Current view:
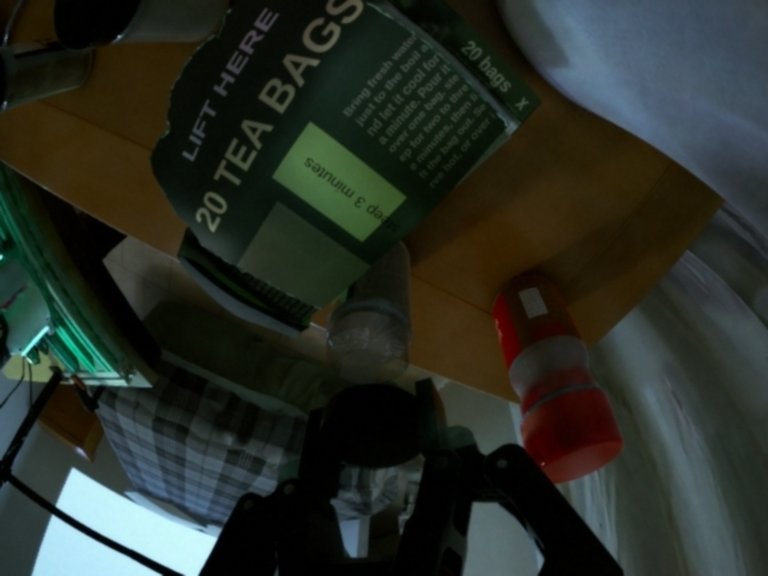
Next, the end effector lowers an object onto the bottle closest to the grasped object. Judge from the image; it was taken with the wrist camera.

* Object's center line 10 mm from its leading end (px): [374, 437]
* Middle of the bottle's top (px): [368, 340]
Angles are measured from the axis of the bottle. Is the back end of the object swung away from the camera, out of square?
No
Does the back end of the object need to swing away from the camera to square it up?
Yes
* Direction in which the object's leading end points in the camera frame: [0.00, -0.47, 0.88]
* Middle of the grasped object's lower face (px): [374, 419]
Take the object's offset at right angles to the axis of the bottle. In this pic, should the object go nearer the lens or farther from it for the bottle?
Nearer
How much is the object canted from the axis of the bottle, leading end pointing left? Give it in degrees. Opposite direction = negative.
1
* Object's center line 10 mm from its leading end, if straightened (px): [373, 439]
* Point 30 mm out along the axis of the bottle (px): [363, 390]
